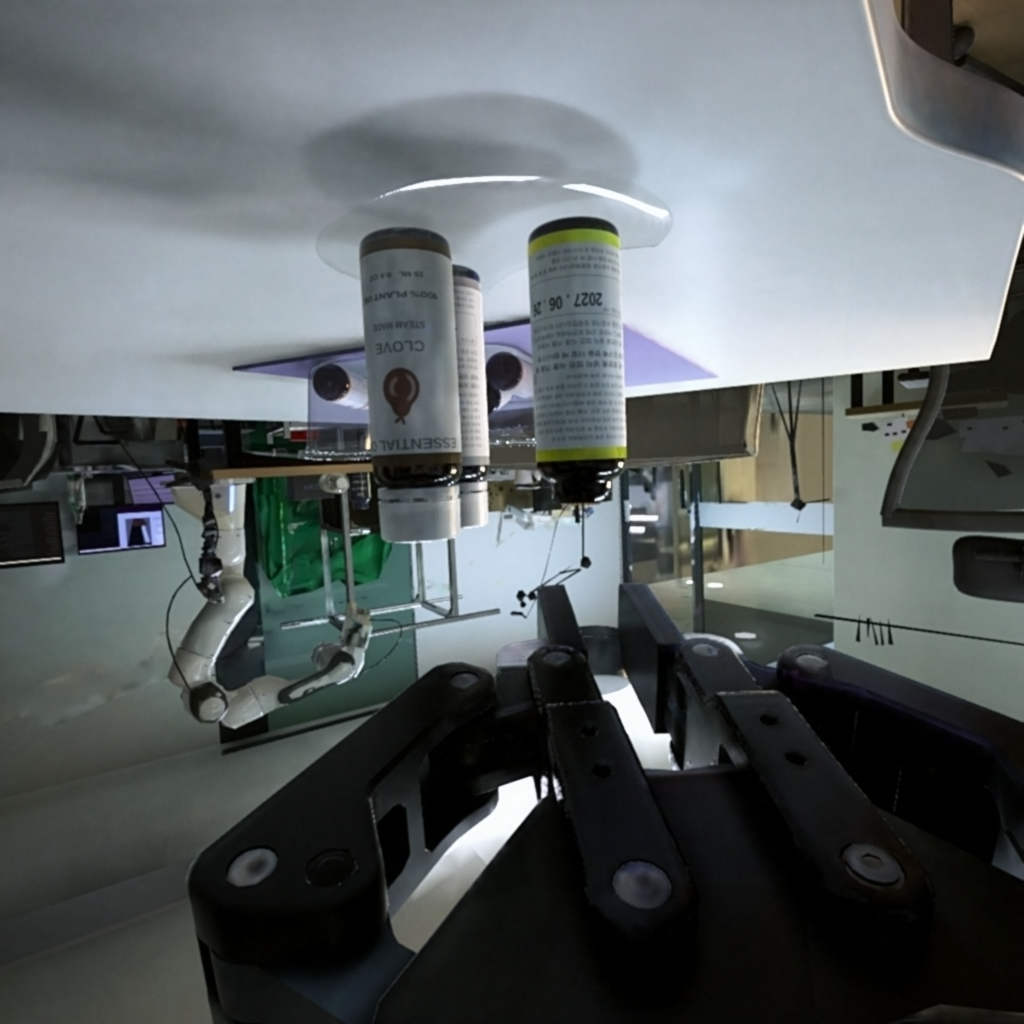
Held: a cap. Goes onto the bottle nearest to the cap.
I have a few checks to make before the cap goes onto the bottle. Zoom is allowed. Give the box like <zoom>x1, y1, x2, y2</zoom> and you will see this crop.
<zoom>450, 430, 740, 720</zoom>
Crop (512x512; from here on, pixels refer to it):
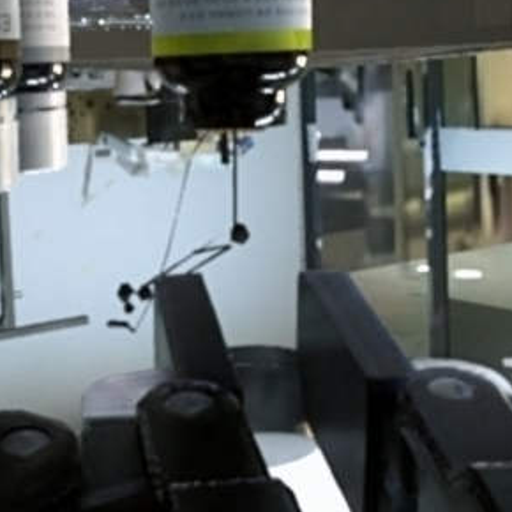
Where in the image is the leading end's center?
(241, 367)
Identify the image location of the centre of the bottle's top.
(234, 125)
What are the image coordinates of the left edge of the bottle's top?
(180, 127)
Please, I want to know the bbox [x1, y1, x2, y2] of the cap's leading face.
[175, 343, 309, 389]
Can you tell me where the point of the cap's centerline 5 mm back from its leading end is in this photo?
(245, 398)
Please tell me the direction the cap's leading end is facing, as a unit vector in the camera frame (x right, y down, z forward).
[-0.05, -0.86, 0.51]
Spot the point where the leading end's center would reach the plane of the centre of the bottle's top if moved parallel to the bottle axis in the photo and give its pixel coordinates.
(232, 123)
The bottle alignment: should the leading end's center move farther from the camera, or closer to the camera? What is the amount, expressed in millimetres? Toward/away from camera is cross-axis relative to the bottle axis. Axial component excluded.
Hard to tell from this view: somewhere between 19 mm closer and 2 mm closer. I'd look again from closer, or from another side.
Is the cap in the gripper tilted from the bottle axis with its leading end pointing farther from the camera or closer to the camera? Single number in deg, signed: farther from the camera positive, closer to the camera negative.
35
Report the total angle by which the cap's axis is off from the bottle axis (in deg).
35°
